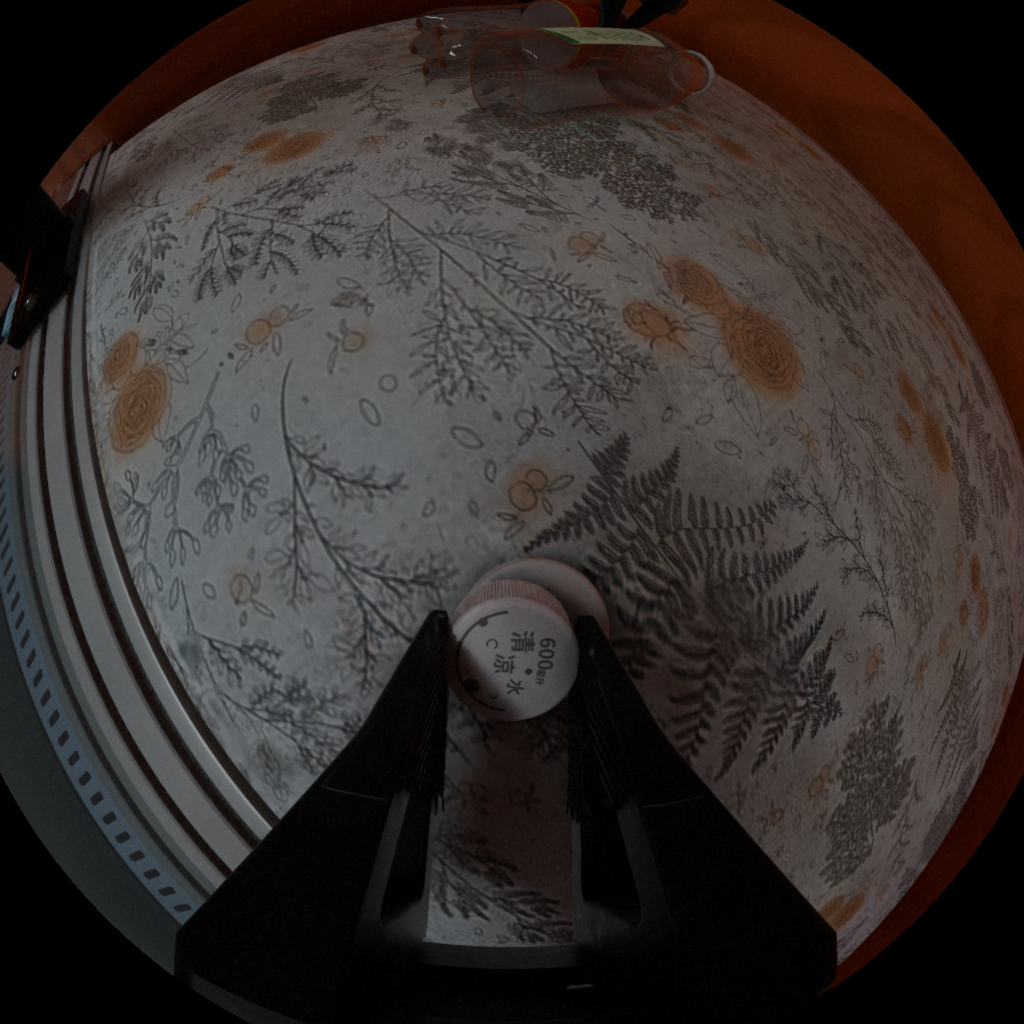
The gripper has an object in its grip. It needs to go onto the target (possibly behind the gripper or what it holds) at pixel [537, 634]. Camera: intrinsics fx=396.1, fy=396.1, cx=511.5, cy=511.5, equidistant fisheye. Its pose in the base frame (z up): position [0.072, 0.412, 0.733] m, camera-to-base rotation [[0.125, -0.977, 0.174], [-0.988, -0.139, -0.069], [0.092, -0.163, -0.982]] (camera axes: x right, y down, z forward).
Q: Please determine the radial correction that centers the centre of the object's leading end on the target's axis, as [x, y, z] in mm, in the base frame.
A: [1.3, -7.1, 0.0]

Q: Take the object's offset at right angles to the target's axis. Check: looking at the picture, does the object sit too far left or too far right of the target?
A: Too far left

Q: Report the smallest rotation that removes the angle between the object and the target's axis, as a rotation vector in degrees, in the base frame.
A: [2, 11, 0]

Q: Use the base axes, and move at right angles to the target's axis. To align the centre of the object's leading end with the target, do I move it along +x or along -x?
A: +x

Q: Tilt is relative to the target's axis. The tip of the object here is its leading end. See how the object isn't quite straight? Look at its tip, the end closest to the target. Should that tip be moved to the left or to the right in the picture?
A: Left

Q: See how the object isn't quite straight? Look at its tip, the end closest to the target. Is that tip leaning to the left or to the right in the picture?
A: Right

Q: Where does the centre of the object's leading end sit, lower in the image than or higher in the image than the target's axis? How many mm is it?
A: Lower, 0.4 mm

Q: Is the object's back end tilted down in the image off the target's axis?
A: Yes
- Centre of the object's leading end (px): (510, 638)
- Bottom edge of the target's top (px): (537, 706)
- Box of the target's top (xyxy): [460, 558, 610, 706]
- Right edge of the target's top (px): (610, 631)
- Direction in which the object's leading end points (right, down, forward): [-0.02, -0.02, 1.00]

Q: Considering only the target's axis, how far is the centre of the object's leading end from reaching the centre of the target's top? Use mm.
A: Can't tell exactly when looking along the axis: roughly 0 to 11 mm. A side view would settle it.
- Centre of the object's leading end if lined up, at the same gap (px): (540, 636)
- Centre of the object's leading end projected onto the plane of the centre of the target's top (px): (508, 636)
